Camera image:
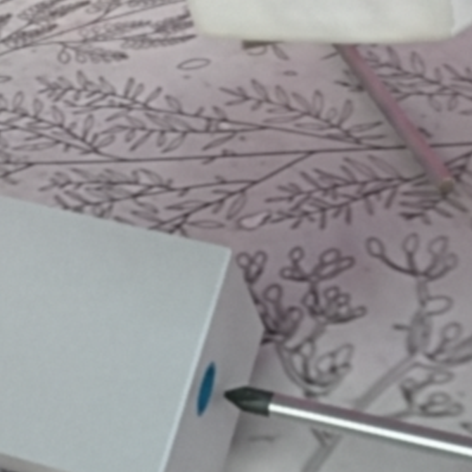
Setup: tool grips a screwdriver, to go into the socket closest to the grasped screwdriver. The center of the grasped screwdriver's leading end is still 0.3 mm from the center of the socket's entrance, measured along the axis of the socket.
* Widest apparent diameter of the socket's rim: 46 px
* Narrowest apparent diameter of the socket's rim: 10 px
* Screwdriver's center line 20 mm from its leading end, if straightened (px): (352, 426)

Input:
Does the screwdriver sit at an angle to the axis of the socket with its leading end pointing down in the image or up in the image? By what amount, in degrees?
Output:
Down, 1.2°
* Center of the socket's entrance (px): (206, 388)

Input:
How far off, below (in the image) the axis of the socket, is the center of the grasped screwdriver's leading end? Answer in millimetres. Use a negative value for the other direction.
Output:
0.0
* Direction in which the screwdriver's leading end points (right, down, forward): [-0.95, -0.20, 0.25]

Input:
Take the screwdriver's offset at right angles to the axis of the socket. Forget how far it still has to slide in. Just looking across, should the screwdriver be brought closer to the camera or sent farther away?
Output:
closer

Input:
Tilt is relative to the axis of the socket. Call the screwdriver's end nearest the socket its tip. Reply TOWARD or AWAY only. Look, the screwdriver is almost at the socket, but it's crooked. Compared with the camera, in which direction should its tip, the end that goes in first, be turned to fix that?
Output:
TOWARD

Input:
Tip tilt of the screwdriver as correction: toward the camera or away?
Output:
As correction, the tip should be tilted 3.8° toward the camera.
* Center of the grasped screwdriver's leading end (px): (224, 393)
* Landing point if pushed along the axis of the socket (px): (222, 393)
